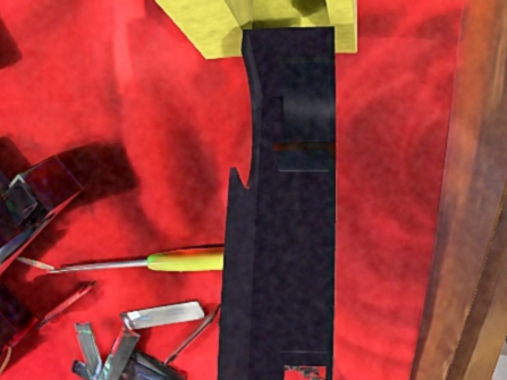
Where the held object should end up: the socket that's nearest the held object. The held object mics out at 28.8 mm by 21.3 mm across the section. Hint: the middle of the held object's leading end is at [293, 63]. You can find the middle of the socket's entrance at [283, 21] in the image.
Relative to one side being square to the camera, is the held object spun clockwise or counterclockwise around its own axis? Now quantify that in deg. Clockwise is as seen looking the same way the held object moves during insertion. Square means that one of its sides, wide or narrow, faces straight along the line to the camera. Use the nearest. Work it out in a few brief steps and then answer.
Across its leading end, its midline runs from [252, 65] to [335, 63]
Square to the camera, that would run from [251, 63] to [335, 66]
So it's rolled about 6° counterclockwise
Final answer: counterclockwise, 6°
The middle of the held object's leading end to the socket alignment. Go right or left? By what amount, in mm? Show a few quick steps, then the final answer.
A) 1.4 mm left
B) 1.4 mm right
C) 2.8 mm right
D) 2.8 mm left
Leading end at [293, 63], socket at [283, 21]
Gap along the axis ≈ 8.9 mm
Pushed straight in, it lands at [294, 35]
Its miss has a component of 11.1 px right
Scale that way ≈ 4.01 px/mm
Offset = 11.1 / 4.01 = 2.8 mm
Final answer: D
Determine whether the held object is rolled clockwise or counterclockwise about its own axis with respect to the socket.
clockwise
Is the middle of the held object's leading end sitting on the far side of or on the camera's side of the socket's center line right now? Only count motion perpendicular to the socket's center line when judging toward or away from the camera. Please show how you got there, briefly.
Leading end at [293, 63], socket at [283, 21]
Gap along the axis ≈ 8.9 mm
Pushed straight in, it lands at [294, 35]
Its miss has a component of 13.6 px away from the camera
Scale that way ≈ 1.64 px/mm
Offset = 13.6 / 1.64 = 8.3 mm
Final answer: far side
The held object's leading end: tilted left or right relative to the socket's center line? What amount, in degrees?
right, 1°
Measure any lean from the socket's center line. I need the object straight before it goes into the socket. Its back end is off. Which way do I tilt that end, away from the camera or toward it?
Away from the camera.
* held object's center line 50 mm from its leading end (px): [287, 233]
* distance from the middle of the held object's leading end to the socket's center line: 8.8 mm
